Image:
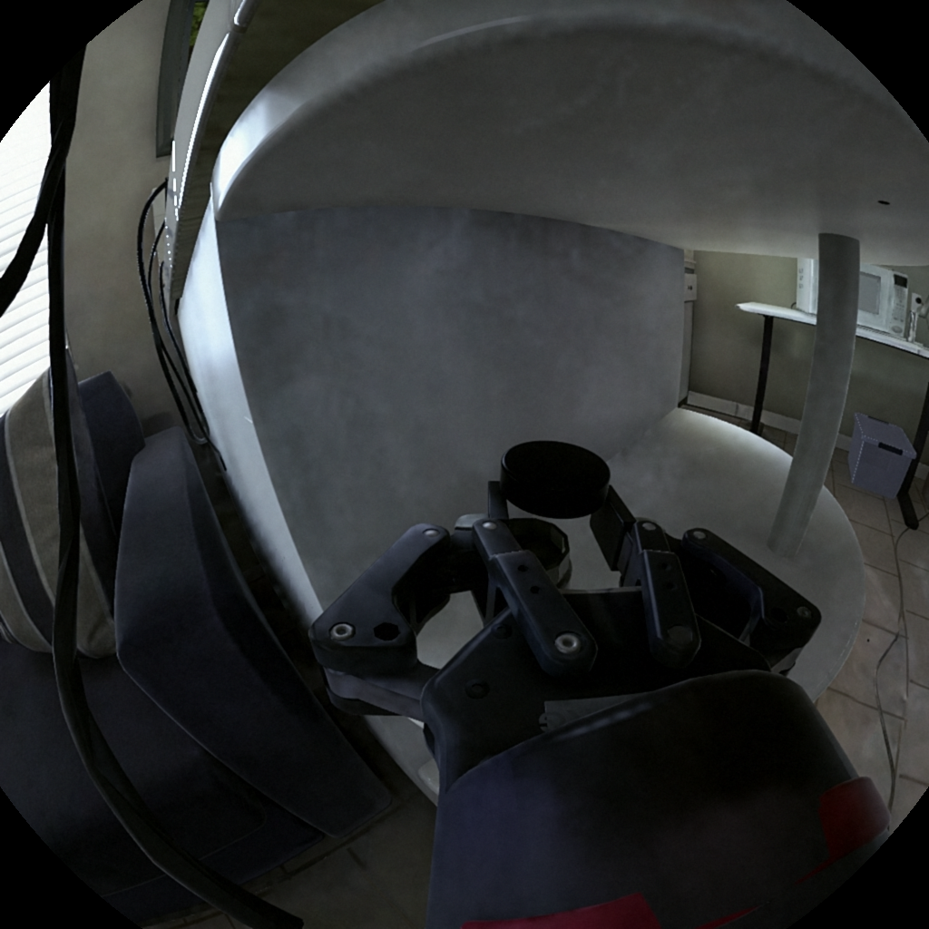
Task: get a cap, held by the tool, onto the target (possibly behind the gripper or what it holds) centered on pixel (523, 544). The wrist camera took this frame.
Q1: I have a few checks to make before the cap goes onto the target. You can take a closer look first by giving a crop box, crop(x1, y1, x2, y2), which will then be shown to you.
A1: crop(410, 370, 690, 650)
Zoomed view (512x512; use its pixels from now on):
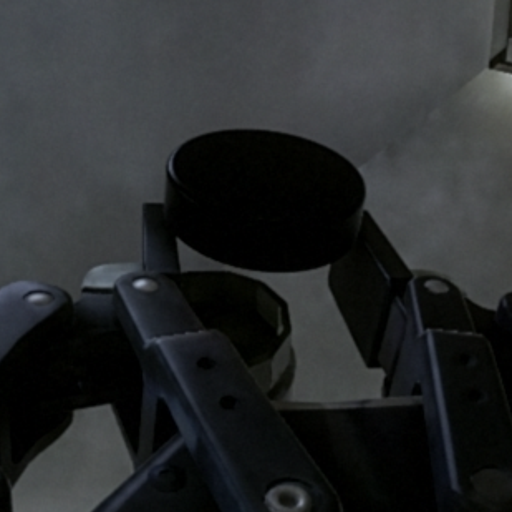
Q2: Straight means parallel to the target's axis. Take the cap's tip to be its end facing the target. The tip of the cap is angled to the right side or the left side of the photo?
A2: It is angled to the left side.
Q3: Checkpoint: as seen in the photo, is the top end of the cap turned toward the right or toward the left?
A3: right
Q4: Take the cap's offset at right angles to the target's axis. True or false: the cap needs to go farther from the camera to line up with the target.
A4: False
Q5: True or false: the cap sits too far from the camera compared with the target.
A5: True
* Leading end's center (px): (261, 215)
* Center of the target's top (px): (207, 318)
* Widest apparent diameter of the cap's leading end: 195 px
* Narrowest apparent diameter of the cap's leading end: 101 px
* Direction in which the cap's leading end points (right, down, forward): [-0.02, 0.88, 0.47]
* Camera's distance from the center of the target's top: 16.5 cm
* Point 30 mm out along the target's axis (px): (205, 205)
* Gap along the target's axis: 20 mm
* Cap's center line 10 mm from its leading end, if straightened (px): (261, 177)
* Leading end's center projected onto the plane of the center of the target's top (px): (259, 285)
